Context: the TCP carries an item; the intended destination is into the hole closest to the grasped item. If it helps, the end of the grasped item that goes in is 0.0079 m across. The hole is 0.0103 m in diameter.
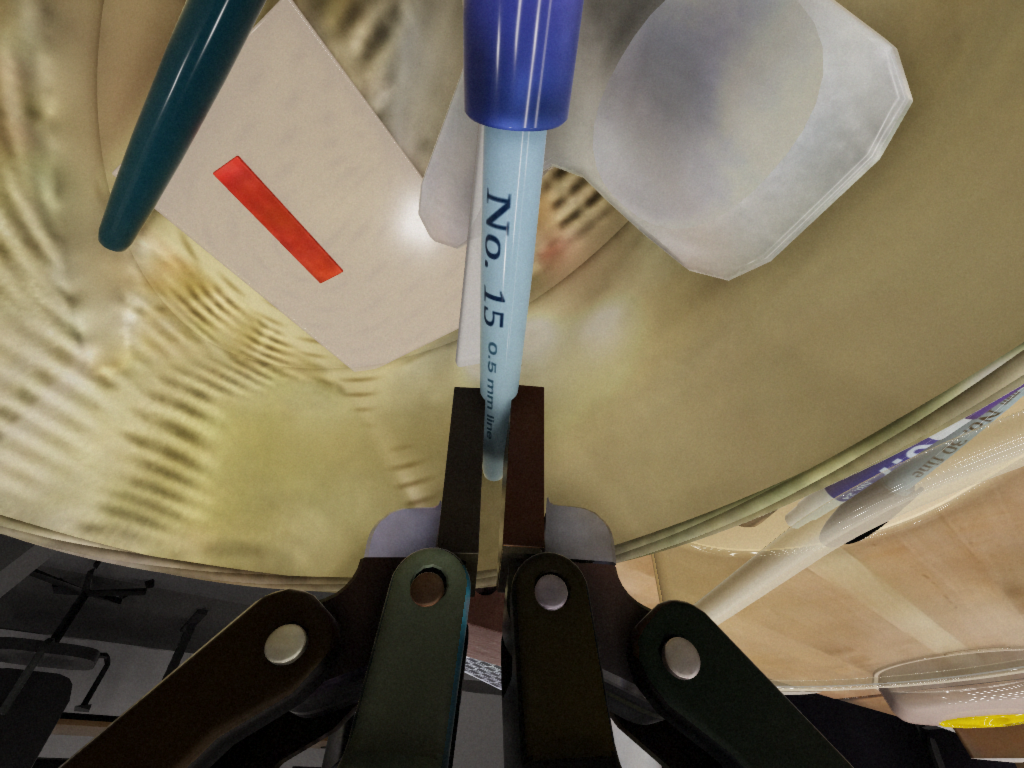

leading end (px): [493, 473]
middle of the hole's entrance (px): [485, 581]
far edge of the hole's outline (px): [486, 567]
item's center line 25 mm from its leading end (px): [498, 411]
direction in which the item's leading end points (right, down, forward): [-0.07, 0.70, 0.71]
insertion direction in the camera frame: [-0.08, 0.68, 0.73]
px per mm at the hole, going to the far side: 2.7
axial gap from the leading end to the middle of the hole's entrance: 73.5 mm
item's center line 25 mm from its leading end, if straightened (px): [499, 414]
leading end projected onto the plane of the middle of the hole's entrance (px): [484, 574]
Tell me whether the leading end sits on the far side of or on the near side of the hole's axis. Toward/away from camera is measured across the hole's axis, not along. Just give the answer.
far side
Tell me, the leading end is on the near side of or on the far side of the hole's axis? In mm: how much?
far side, 2.3 mm
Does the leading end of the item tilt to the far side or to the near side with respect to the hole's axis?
near side
